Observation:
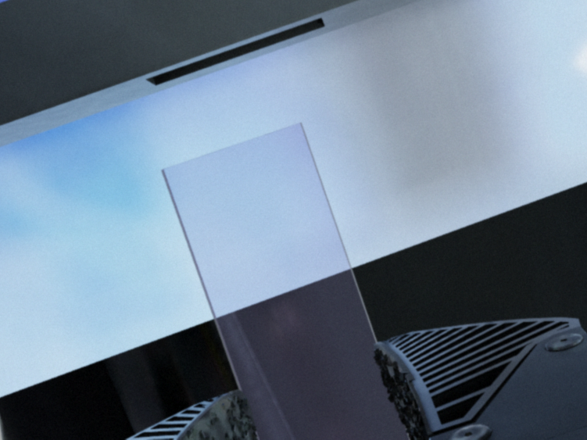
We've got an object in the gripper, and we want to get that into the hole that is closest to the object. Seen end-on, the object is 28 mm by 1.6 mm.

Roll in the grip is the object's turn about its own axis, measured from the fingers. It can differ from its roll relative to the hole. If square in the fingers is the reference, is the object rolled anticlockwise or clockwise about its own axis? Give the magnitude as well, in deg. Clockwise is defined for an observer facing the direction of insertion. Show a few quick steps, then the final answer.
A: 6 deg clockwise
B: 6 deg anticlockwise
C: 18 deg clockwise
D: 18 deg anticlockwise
Across its leading end, its midline runs from (162, 169) to (300, 122)
Square in the fingers, that would run from (160, 170) to (301, 122)
So it's rolled about 6° anticlockwise
So: B
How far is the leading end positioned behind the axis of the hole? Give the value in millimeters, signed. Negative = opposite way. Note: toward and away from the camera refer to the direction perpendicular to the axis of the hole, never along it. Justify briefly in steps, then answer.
Leading end at (230, 146), hole at (236, 52)
Gap along the axis ≈ 15.0 mm
Pushed straight in, it lands at (206, 71)
Its miss has a component of 9.0 px away from the viewer
Scale that way ≈ 1.27 px/mm
Offset = 9.0 / 1.27 = 7.1 mm
So: +7.1
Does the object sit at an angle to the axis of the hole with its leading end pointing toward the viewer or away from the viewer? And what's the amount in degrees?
11 deg toward
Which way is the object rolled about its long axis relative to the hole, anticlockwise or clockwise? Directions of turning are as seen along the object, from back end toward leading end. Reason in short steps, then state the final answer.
Across its leading end, its midline runs from (162, 169) to (300, 122)
Matched to the hole, that would run from (160, 170) to (301, 122)
So it's rolled about 6° anticlockwise
So: anticlockwise
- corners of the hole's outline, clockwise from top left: (145, 79), (321, 17), (324, 26), (155, 85)
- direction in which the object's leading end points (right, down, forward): [-0.33, -0.94, -0.06]
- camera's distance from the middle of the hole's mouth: 17.2 cm
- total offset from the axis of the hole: 9.5 mm
